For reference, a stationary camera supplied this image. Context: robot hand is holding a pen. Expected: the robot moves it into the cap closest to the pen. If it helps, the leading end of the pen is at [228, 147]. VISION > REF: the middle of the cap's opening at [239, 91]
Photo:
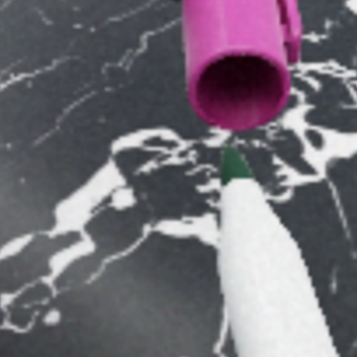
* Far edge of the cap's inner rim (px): [243, 126]
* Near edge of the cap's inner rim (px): [235, 54]
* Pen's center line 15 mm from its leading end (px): [256, 252]
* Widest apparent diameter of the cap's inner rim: 88 px
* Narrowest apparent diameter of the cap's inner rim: 71 px
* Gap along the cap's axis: 2 mm
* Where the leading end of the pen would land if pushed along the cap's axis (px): [227, 137]

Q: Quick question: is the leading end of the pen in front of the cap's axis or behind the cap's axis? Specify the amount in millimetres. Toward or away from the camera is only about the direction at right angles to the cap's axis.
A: Behind, 6 mm

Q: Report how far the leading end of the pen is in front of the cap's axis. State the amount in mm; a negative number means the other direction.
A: -6

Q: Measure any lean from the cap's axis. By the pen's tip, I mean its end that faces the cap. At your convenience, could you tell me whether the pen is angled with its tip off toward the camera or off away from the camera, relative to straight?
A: Toward

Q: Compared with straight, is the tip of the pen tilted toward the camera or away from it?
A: The tip is tilted 3° toward the camera.

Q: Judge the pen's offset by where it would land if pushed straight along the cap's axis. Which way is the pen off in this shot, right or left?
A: It's off to the left.

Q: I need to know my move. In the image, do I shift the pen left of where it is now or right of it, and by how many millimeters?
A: Right of it, 2 mm

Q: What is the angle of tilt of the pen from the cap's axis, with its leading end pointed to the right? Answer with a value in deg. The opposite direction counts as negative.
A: -5

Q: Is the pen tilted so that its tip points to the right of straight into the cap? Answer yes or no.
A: no
